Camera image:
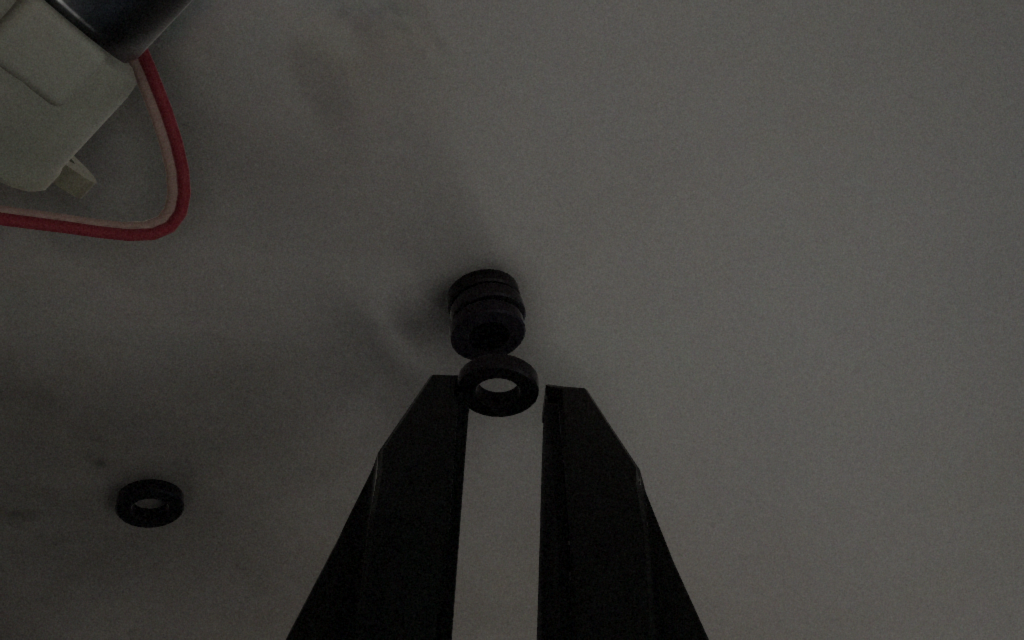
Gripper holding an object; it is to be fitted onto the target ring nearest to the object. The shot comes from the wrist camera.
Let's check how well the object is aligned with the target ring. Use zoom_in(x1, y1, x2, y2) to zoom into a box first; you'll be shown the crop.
zoom_in(390, 220, 590, 420)
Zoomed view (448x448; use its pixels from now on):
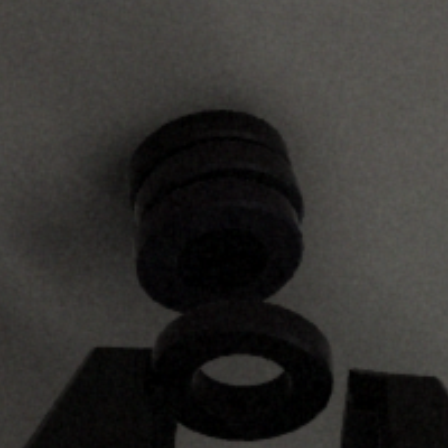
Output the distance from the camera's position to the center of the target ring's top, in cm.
14.6 cm
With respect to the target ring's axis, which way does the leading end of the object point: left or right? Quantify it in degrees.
11 deg right
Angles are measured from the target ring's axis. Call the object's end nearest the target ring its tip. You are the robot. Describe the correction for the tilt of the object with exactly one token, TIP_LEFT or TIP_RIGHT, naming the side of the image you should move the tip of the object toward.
TIP_LEFT
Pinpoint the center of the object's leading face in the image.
[242, 355]
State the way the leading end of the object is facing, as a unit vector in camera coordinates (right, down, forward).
[0.01, -0.74, 0.68]
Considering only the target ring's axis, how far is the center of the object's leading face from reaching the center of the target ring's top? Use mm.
10 mm
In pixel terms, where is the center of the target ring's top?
[221, 262]
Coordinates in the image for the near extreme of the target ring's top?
[208, 205]
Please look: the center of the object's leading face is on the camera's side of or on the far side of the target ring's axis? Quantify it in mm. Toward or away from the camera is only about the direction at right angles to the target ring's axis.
3 mm to the camera's side
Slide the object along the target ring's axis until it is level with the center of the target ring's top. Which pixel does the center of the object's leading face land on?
[212, 223]
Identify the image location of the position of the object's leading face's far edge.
[255, 412]
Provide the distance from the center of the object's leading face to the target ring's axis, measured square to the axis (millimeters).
3
